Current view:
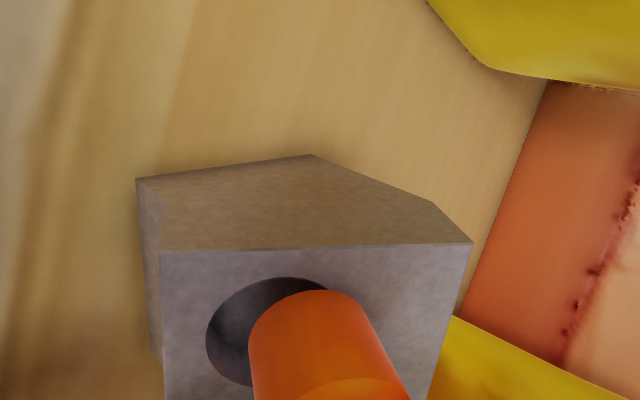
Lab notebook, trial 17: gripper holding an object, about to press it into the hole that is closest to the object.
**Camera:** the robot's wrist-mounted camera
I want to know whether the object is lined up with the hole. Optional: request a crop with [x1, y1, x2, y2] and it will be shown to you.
[120, 90, 430, 400]
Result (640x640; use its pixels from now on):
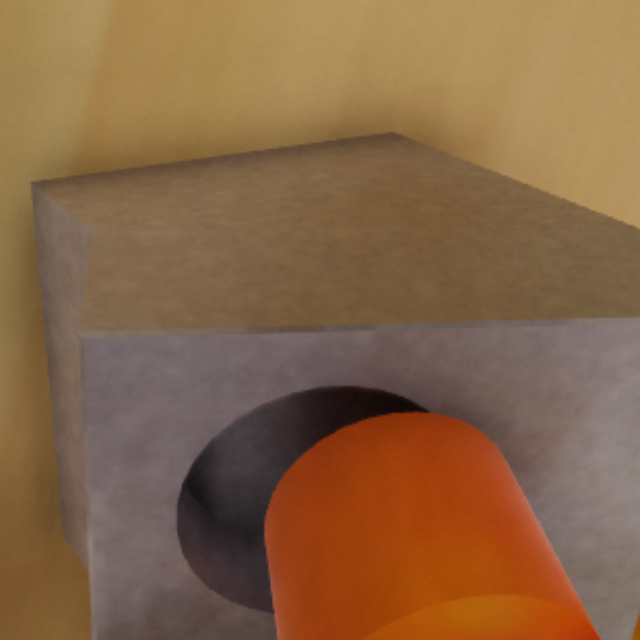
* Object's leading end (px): [391, 514]
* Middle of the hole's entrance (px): [324, 507]
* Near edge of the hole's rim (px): [292, 393]
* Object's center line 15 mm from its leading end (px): [418, 606]
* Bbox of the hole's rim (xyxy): [176, 387, 463, 614]
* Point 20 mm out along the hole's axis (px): [352, 637]
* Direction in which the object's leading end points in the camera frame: [-0.23, -0.44, 0.87]
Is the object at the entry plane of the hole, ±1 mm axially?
Yes
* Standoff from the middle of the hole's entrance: 0.3 mm
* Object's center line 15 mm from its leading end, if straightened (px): [419, 605]
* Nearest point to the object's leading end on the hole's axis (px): [325, 509]
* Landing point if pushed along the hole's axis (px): [391, 512]
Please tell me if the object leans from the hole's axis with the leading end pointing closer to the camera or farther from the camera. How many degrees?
0°
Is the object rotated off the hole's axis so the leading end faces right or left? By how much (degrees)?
0°
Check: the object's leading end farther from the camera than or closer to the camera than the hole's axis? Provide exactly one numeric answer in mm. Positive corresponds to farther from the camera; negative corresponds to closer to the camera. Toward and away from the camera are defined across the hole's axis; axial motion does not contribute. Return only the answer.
4.2
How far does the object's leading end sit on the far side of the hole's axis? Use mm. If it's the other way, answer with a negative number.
4.2
